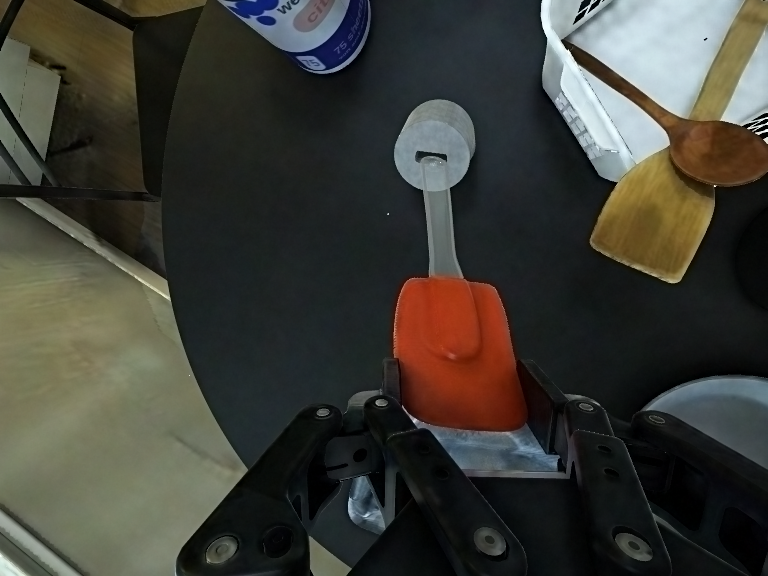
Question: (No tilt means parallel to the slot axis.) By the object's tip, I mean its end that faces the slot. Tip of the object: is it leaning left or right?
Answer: Left.
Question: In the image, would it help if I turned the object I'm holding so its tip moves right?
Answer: Yes
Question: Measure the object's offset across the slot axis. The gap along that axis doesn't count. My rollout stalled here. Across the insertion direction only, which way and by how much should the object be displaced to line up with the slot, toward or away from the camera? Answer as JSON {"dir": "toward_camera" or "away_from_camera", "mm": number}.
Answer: {"dir": "away_from_camera", "mm": 2}
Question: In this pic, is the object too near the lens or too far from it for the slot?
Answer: Too near
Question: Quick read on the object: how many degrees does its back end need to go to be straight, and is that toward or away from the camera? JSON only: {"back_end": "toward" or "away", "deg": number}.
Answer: {"back_end": "away", "deg": 8}
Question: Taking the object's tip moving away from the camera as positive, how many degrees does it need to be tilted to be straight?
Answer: -8°
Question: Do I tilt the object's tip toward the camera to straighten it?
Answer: Yes.
